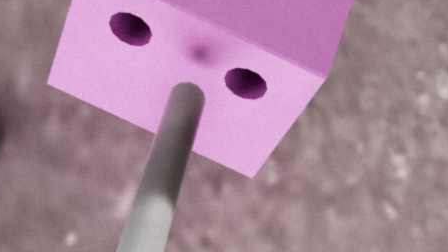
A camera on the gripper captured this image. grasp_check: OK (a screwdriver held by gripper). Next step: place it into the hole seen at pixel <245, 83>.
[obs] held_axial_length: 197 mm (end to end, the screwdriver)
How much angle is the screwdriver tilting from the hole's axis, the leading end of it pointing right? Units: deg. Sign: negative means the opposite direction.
-4

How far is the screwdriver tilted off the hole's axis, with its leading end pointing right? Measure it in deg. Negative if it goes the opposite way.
-4

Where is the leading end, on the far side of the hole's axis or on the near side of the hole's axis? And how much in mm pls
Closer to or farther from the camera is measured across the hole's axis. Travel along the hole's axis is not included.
1.6 mm to the near side

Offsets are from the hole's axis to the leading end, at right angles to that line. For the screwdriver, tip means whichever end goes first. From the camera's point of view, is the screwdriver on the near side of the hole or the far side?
The near side.

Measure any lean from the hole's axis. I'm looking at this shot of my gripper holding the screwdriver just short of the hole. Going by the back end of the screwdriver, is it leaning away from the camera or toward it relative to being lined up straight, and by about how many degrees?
Toward the camera, 11°
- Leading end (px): [189, 91]
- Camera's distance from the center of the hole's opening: 14.7 cm
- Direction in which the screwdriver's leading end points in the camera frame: [0.18, -0.72, 0.67]
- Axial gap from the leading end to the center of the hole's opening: 6.3 mm
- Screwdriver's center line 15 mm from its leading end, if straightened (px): [154, 174]
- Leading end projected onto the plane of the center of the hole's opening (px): [202, 59]
